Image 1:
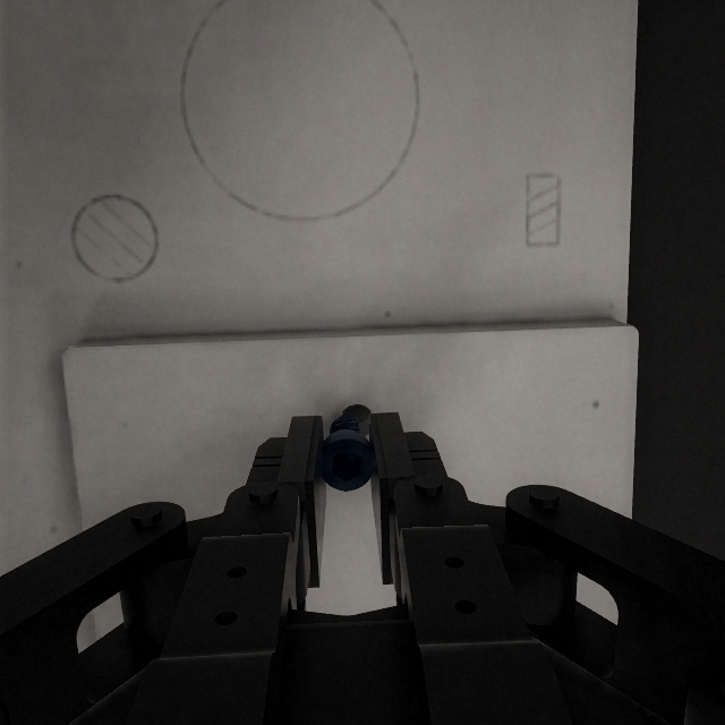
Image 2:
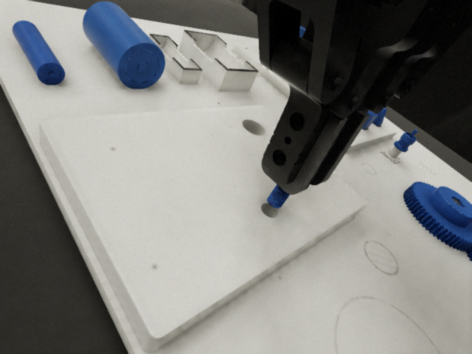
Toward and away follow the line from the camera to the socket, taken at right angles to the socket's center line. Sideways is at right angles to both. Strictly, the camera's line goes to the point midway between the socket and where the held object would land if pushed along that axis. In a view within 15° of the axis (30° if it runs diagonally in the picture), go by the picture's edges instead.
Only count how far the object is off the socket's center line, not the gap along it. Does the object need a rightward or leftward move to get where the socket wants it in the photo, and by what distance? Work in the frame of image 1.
Rightward, 3.3 mm
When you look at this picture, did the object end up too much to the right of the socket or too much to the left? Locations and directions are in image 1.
left
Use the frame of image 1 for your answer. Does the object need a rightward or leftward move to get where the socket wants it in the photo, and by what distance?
Rightward, 3.3 mm
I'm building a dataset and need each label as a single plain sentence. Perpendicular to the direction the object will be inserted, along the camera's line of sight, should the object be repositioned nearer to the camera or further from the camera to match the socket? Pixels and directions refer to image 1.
It should be repositioned nearer to the camera.
